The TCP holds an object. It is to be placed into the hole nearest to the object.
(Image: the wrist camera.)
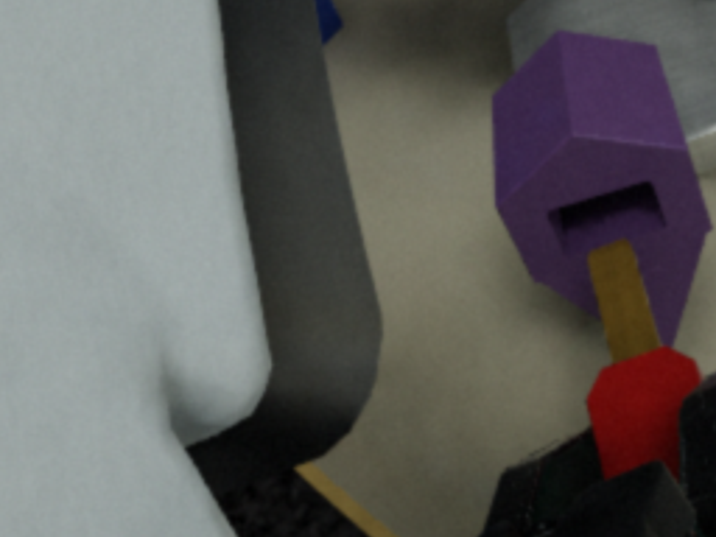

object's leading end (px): [608, 246]
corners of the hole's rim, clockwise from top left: [544, 212], [650, 179], [667, 227], [566, 257]
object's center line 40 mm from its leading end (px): [655, 422]
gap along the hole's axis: 15.1 mm
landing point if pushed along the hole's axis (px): [599, 196]
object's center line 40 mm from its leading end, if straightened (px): [638, 409]
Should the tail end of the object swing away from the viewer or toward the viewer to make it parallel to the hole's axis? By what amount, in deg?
toward, 7°
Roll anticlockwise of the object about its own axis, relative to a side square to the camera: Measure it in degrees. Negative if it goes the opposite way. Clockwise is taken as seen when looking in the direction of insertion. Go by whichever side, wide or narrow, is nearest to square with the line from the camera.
+10
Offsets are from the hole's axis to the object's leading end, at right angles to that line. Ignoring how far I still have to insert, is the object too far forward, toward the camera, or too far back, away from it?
It's too far forward.
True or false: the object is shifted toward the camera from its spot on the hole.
True
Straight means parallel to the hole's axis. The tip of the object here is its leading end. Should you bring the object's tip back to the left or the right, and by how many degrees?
The right, 3°
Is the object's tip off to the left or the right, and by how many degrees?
The left, 3°
